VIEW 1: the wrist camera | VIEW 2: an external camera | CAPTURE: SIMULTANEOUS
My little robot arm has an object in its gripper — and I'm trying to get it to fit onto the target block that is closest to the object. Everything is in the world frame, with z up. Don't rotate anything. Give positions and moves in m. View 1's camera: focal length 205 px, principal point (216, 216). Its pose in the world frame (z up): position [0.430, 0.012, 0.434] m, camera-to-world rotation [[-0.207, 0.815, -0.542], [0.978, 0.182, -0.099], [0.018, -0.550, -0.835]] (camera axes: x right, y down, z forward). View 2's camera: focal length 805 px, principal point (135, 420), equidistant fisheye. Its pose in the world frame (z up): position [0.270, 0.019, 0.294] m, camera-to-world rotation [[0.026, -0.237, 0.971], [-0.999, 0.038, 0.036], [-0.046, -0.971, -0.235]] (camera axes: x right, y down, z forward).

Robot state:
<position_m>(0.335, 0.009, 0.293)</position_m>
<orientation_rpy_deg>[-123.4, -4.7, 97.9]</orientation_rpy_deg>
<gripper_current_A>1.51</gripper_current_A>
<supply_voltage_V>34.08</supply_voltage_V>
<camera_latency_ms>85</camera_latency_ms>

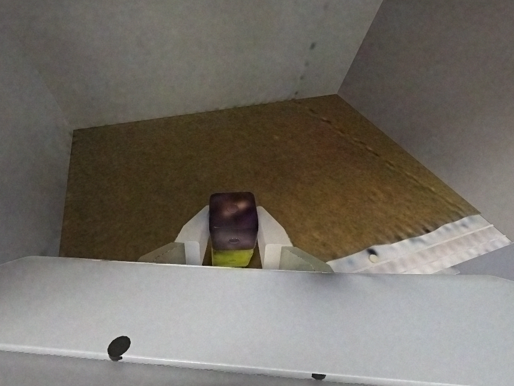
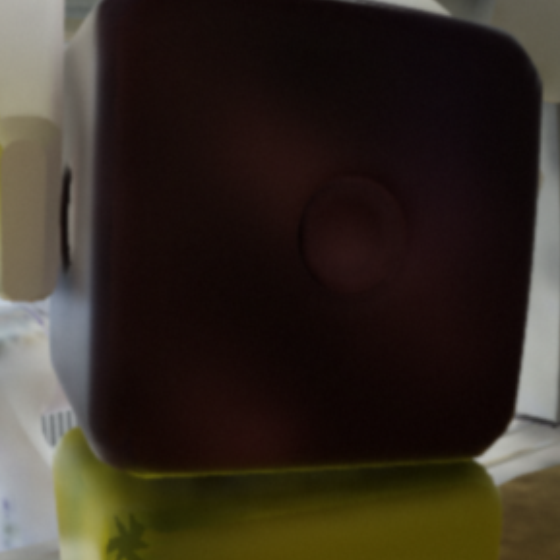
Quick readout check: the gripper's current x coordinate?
0.335
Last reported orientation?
[-123.4, -4.7, 97.9]
